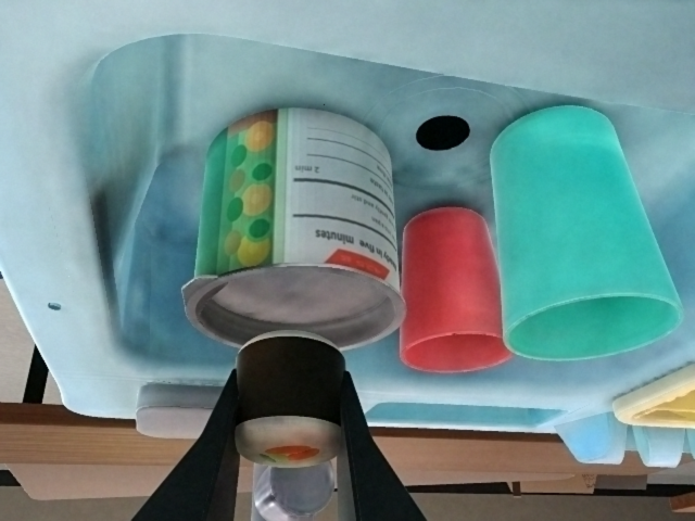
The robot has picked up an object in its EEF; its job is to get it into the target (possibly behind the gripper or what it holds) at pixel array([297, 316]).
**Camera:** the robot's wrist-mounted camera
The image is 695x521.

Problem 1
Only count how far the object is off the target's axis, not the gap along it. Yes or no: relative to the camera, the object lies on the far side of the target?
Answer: Yes
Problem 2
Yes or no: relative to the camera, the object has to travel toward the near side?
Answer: Yes
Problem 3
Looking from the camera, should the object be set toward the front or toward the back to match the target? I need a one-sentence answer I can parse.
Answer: It should be set toward the front.
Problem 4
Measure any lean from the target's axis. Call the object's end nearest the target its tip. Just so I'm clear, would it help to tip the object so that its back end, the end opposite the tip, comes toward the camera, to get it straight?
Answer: No
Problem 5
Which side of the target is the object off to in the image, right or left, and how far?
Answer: Left, 1.7 mm
